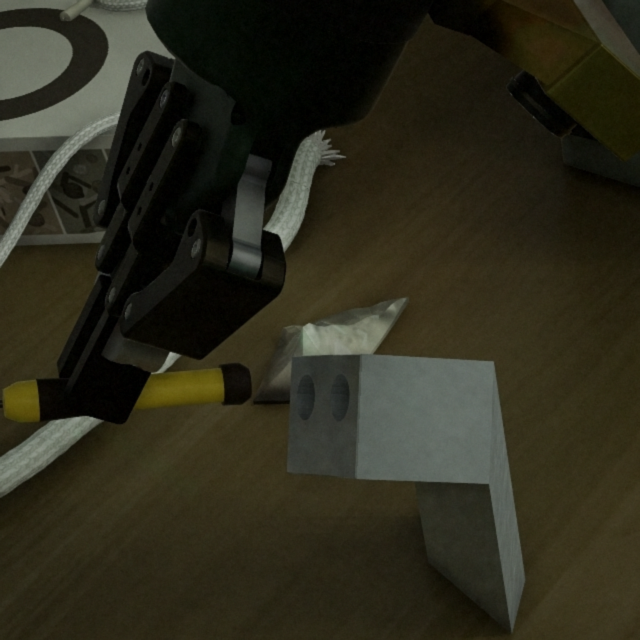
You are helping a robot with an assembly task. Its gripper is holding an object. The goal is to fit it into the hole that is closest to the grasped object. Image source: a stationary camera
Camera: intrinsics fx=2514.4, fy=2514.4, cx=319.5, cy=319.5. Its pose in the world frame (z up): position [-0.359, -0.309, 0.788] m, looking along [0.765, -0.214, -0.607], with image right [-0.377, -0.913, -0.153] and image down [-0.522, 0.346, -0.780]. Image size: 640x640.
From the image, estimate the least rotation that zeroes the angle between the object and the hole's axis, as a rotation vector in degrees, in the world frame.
[13, -4, 6]

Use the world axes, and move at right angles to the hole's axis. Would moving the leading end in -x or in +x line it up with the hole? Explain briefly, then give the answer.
Move down in the image ≈ 3.9 mm, along [-0.52, 0.40, -0.75]
Move away from the camera ≈ 5.8 mm, along [0.85, 0.17, -0.50]
x: 3.9 × -0.52 + 5.8 × 0.85 = 2.9 mm
Answer: +x

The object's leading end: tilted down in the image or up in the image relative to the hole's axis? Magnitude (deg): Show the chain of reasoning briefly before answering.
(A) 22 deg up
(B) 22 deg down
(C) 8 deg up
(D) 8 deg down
Leading end at [249, 382]
50 mm back along its center line: [95, 395]
If it were straight, that would be at [102, 375]
The difference has a component of 20.9 px down in the image
At about 3.13 px/mm, that's 20.9 / 3.13 = 6.7 mm
Its tail end leans asin(6.7 / 50) = 8° that way, so its leading end points up in the image
Answer: C

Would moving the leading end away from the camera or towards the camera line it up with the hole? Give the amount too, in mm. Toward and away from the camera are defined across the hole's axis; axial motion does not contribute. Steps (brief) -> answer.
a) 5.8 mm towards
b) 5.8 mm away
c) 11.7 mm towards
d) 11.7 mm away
Leading end at [249, 382], hole at [305, 397]
Gap along the axis ≈ 22.8 mm
Pushed straight in, it lands at [313, 386]
Its miss has a component of 6.9 px towards the camera
Scale that way ≈ 1.19 px/mm
Offset = 6.9 / 1.19 = 5.8 mm
Answer: b

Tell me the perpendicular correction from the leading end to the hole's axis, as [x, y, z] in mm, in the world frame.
[2.9, 2.5, -5.8]

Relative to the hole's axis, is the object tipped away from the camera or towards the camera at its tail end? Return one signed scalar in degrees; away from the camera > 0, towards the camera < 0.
13

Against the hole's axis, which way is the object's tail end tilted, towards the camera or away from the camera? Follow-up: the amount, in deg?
Away, 13 deg
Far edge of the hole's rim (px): [296, 396]
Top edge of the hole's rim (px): [306, 374]
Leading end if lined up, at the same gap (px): [241, 394]
